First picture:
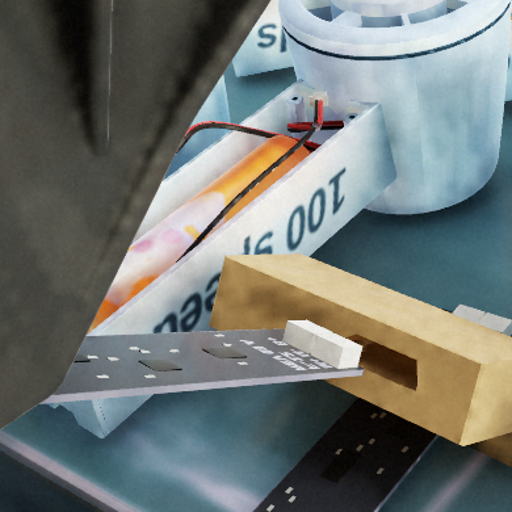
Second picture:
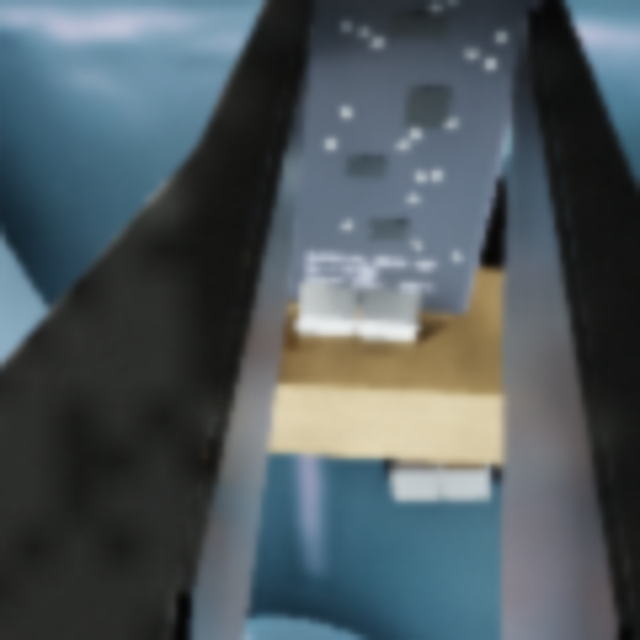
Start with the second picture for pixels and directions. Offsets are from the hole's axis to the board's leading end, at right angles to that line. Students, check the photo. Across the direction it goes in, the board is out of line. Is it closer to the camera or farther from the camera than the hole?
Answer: Closer
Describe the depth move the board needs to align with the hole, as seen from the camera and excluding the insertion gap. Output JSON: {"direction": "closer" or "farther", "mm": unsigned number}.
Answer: {"direction": "farther", "mm": 3.5}
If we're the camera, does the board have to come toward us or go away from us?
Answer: away from us
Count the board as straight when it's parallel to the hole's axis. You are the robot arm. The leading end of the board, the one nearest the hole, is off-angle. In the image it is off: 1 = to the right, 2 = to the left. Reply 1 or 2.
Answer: 2
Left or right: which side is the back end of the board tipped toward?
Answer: Right
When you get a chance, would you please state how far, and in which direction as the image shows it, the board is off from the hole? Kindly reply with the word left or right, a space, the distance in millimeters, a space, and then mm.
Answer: right 1.5 mm
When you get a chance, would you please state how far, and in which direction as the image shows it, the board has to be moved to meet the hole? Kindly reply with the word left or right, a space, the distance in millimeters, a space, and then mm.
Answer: left 1.5 mm
